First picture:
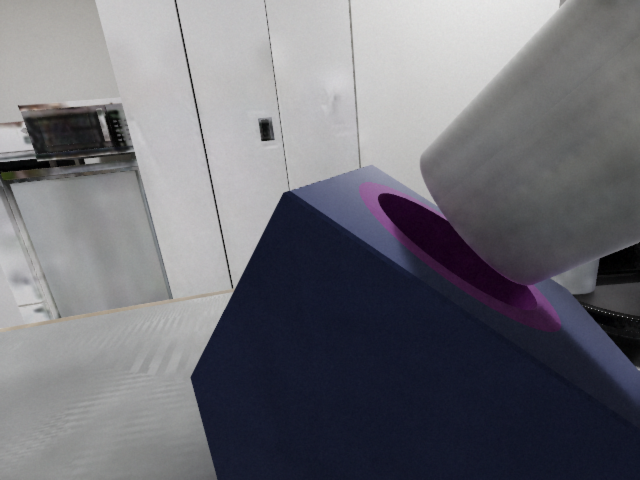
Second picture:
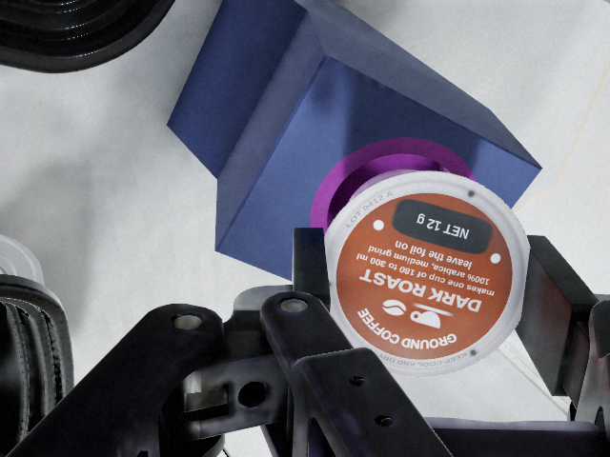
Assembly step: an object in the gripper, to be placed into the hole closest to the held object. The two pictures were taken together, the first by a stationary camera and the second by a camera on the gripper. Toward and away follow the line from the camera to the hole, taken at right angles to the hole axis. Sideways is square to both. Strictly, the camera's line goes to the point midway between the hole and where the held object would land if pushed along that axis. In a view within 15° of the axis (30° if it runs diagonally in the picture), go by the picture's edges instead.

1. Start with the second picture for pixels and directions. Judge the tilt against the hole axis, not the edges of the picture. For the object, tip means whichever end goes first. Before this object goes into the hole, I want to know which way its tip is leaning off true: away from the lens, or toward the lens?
Away from the lens
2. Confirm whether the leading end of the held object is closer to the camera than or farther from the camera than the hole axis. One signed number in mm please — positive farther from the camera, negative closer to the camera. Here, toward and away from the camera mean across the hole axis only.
0
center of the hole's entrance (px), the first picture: (453, 242)
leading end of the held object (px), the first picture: (474, 215)
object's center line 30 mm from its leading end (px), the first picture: (627, 109)
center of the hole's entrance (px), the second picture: (395, 217)
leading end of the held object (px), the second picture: (402, 230)
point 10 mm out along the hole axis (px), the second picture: (402, 233)
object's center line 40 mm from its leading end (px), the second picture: (420, 272)
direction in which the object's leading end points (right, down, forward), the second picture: [0.03, -0.25, 0.97]
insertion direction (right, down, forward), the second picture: [-0.09, -0.51, 0.86]
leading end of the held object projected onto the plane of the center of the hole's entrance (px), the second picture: (397, 217)
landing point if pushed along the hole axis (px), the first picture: (452, 242)
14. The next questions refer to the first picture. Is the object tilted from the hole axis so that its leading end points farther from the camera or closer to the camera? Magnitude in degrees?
farther, 8 deg
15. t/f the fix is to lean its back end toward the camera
false
